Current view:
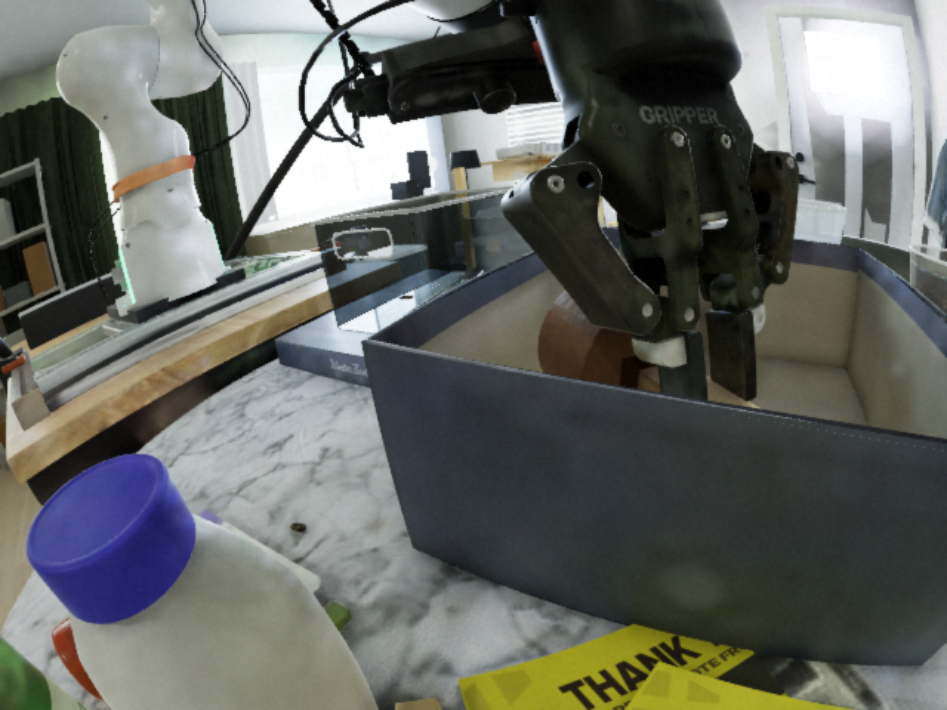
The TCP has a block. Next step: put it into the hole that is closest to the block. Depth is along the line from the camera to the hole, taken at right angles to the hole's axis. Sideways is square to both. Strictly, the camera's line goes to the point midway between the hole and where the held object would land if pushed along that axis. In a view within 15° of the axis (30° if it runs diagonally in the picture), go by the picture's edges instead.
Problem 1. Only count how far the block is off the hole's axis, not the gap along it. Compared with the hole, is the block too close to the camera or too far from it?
Too far
